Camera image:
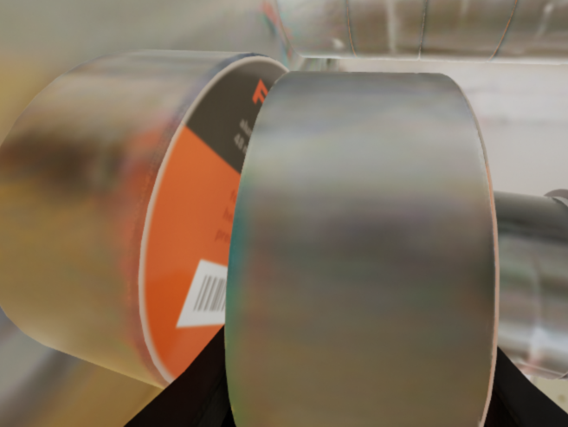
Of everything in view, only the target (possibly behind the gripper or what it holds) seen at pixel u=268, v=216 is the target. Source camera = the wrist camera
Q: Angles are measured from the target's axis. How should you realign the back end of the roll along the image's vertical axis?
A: Tilt it down
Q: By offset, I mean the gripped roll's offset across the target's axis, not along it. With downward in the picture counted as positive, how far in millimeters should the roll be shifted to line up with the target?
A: -7 mm
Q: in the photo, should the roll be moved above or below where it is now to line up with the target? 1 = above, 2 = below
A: 1
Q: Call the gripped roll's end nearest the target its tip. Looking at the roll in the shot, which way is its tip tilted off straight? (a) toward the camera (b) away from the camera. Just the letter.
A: a
